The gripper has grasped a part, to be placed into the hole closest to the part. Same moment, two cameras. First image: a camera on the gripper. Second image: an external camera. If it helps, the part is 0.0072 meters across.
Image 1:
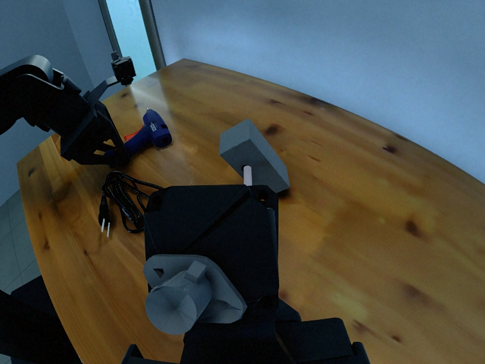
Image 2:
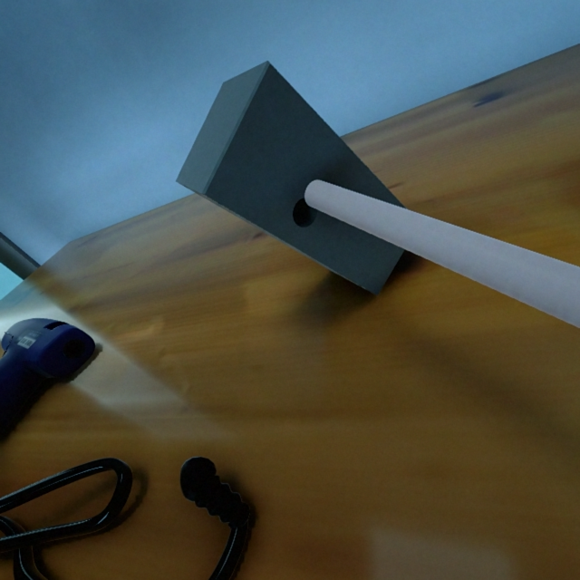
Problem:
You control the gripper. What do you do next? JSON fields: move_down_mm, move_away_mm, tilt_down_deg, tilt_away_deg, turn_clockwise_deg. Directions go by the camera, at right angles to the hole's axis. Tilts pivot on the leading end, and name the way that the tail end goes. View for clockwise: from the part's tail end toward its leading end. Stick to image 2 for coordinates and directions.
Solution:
{"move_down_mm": 5.8, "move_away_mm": 2.8, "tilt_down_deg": -5, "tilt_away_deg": -4, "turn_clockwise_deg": 0}
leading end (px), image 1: (247, 167)
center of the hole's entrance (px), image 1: (245, 168)
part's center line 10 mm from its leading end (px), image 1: (247, 176)
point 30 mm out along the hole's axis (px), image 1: (246, 192)
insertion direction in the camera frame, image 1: [-0.01, -0.75, 0.66]
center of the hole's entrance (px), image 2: (305, 212)
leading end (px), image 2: (314, 193)
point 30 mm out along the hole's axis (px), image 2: (379, 236)
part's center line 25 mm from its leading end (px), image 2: (384, 220)
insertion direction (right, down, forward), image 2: [-0.51, -0.38, 0.77]
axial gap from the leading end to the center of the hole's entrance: 5.7 mm
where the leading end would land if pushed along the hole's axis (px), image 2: (303, 190)
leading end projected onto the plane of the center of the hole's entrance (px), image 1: (247, 163)
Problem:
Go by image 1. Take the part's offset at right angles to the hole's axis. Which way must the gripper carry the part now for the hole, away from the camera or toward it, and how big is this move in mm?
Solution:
Away from the camera, 6.2 mm.
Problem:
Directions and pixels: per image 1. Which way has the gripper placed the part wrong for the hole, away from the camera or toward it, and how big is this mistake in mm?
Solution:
Toward the camera, 6.2 mm.
